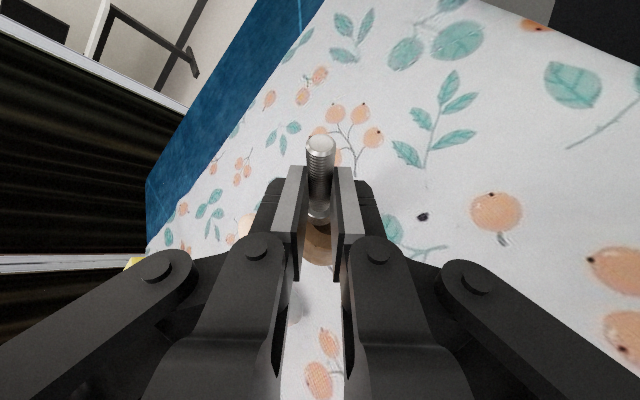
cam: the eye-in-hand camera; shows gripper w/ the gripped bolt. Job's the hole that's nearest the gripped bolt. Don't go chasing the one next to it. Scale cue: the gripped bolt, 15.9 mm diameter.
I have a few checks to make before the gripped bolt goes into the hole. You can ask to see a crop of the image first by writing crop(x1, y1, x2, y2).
crop(230, 120, 390, 280)
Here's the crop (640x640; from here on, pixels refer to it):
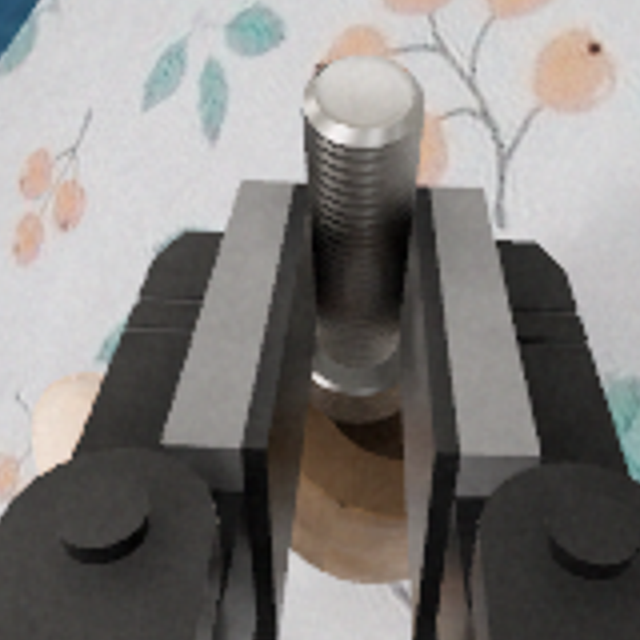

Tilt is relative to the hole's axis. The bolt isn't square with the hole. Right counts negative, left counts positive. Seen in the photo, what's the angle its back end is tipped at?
5°

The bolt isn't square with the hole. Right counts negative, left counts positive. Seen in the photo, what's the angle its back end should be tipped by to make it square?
-5°

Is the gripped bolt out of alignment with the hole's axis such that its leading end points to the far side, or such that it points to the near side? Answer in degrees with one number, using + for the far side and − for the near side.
2

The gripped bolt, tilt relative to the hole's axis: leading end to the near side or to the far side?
Far side

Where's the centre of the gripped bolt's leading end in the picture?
(357, 367)

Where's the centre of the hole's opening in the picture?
(400, 383)

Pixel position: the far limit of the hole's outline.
(418, 317)

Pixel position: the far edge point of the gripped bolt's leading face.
(373, 314)

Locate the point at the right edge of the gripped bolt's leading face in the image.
(419, 383)

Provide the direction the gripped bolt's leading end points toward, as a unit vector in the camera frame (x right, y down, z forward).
[-0.01, 0.48, 0.88]

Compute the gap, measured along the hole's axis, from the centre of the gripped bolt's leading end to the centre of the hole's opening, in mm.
2 mm

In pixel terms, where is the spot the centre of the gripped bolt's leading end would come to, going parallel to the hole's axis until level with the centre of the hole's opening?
(356, 375)
